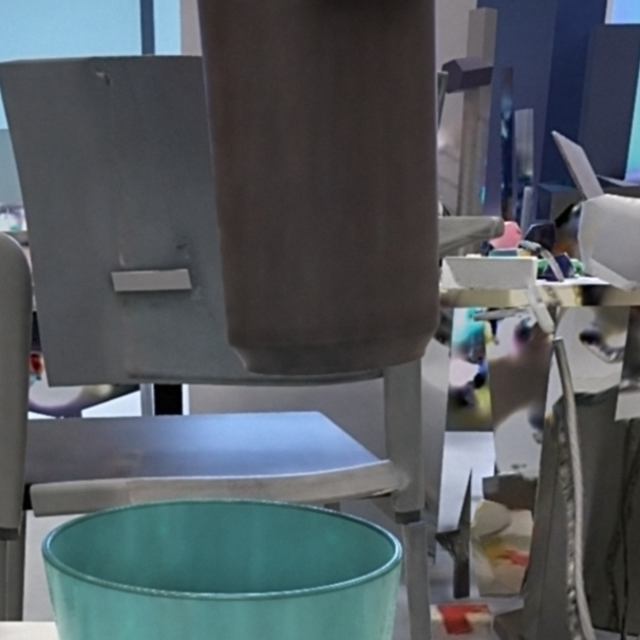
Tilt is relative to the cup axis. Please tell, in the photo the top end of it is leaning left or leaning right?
left
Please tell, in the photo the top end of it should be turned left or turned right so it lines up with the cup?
right
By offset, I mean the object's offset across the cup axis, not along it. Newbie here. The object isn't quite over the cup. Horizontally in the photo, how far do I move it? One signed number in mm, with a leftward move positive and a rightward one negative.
+14.4 mm
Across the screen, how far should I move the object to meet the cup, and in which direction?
14.4 mm to the left
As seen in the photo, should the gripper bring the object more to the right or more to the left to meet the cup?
It should bring it more to the left.
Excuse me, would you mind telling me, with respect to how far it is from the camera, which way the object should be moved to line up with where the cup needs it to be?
Nearer the camera
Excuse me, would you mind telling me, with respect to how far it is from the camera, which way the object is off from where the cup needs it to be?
Too far from the camera
